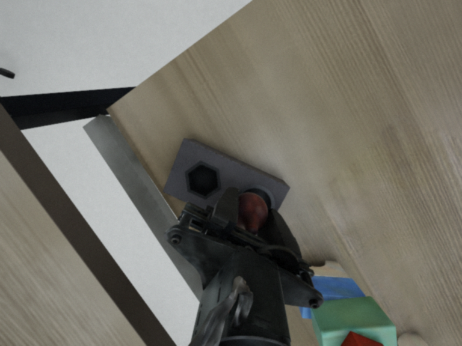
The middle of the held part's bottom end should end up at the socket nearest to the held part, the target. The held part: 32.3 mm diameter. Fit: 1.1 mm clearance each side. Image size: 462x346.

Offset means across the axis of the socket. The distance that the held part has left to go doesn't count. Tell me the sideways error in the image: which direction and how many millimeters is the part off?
Left, 6.4 mm

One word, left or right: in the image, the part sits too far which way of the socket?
left

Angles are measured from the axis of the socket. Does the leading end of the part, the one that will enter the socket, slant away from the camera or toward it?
toward

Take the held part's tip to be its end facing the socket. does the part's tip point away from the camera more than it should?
no

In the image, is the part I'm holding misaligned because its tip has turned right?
No

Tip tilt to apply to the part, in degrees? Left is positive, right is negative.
-3.0°

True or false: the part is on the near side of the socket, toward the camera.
True

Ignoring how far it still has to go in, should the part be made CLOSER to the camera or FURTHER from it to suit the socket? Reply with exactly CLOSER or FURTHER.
FURTHER
